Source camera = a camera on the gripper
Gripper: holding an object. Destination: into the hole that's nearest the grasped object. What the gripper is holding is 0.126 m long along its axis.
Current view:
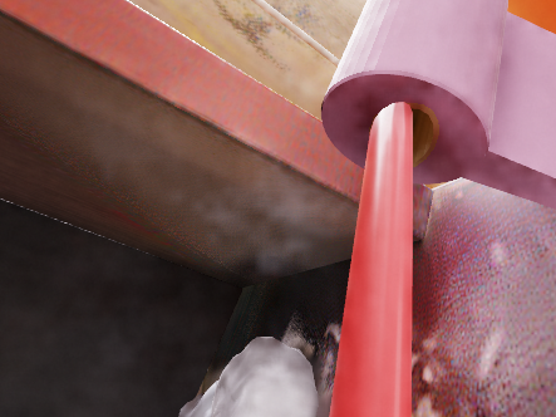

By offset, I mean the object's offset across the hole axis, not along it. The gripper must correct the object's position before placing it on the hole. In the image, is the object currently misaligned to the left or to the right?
To the left

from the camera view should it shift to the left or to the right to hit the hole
to the right

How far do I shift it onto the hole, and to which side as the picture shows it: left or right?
2.5 mm to the right

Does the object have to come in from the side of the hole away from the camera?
No

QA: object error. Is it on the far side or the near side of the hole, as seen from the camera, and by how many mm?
Near side, 7.1 mm

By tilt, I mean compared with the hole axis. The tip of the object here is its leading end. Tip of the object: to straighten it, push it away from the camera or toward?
Toward

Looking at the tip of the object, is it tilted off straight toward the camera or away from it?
Away

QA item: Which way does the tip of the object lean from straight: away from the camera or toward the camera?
The tip leans 11° away from the camera.

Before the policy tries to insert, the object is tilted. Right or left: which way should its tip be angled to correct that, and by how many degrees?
Right, 9 degrees

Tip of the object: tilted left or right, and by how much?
Left by 9°
